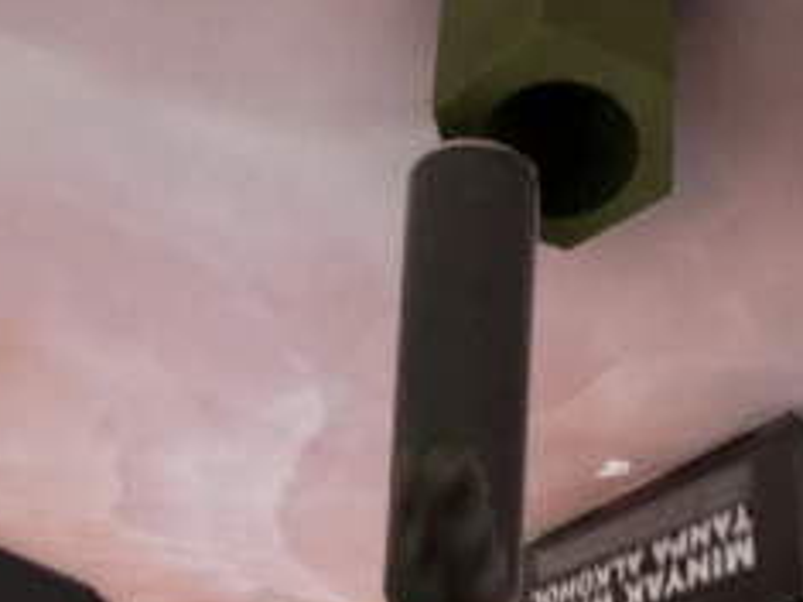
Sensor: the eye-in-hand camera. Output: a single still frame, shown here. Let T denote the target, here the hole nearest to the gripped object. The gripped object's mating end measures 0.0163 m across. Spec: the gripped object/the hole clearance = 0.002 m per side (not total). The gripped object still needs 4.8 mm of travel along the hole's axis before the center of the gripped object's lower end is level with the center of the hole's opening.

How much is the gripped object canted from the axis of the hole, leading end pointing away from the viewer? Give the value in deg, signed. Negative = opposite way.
-19
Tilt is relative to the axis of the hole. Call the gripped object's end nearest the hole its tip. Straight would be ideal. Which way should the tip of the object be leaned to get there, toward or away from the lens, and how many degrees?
Away from the lens, 19°
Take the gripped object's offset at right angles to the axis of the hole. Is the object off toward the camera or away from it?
toward
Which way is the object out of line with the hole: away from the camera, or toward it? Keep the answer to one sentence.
It is out of line toward the camera.
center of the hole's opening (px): [557, 155]
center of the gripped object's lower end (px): [473, 175]
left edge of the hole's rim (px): [475, 152]
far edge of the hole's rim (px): [551, 218]
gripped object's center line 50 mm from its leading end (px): [450, 582]
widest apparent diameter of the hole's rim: 164 px
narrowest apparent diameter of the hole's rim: 137 px
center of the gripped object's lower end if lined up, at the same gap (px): [556, 183]
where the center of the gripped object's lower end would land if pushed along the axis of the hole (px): [475, 147]
